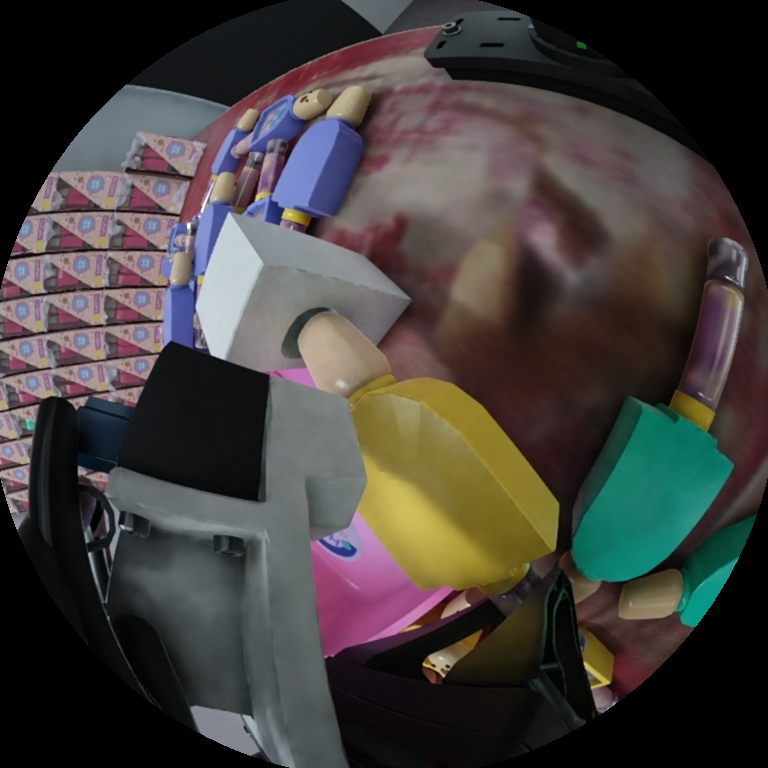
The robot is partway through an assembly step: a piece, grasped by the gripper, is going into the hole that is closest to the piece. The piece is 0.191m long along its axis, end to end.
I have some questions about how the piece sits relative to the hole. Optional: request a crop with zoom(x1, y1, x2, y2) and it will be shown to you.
zoom(170, 220, 500, 550)
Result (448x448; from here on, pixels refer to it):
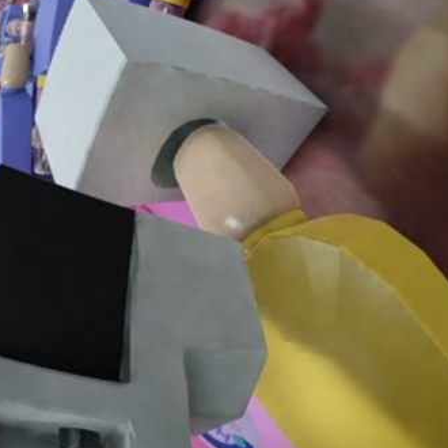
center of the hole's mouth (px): (190, 155)
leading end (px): (199, 145)
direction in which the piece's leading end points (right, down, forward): [-0.59, -0.77, 0.25]
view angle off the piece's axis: 58°
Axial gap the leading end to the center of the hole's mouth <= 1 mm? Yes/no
yes
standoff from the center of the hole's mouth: 1 mm
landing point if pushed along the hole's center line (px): (198, 144)
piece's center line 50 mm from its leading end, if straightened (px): (299, 277)
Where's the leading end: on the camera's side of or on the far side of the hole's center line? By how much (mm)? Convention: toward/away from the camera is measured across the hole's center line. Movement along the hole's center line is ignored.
camera's side, 2 mm
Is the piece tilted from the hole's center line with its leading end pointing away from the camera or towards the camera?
towards
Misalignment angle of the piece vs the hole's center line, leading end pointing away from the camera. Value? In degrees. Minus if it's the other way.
-4
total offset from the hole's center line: 5 mm
